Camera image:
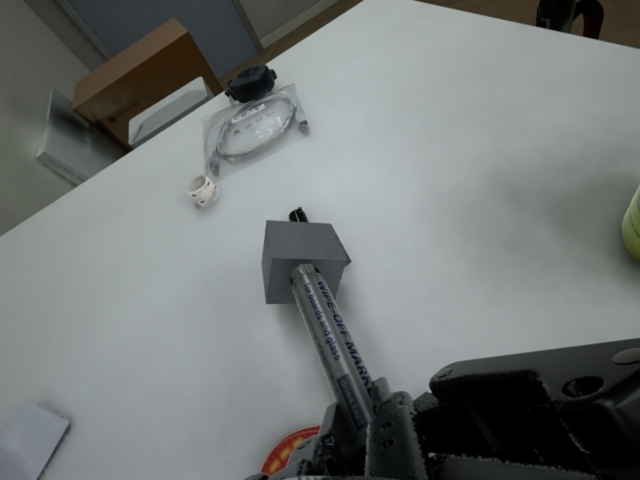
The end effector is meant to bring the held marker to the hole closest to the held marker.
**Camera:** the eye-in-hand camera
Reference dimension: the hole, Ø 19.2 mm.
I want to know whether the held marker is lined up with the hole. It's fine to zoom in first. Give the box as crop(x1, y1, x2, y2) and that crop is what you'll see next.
crop(240, 220, 420, 400)
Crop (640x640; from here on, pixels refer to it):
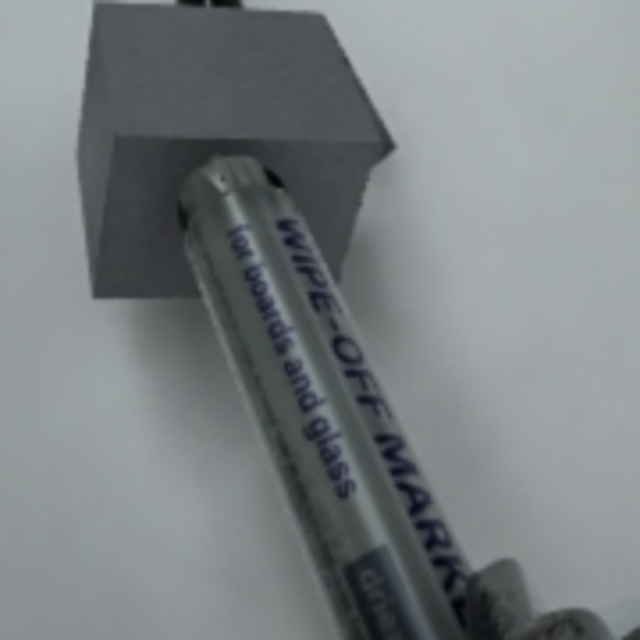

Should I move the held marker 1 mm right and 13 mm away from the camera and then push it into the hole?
No. Swing the held marker's tail end 7.0° left and 11.8° towards the camera, pivoting on its leading end. Then make that move, and slide it straight in.

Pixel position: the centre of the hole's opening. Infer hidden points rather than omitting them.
[233, 207]

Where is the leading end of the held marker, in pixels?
[211, 158]

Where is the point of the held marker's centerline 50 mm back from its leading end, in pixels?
[326, 422]

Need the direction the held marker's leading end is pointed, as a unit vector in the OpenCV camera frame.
[-0.35, -0.67, 0.65]

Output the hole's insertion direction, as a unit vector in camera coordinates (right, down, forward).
[-0.21, -0.56, 0.80]

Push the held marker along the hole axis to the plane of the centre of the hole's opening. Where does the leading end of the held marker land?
[209, 153]

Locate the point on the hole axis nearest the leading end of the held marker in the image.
[234, 212]

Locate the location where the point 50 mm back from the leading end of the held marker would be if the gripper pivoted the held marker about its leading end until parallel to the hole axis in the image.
[273, 395]
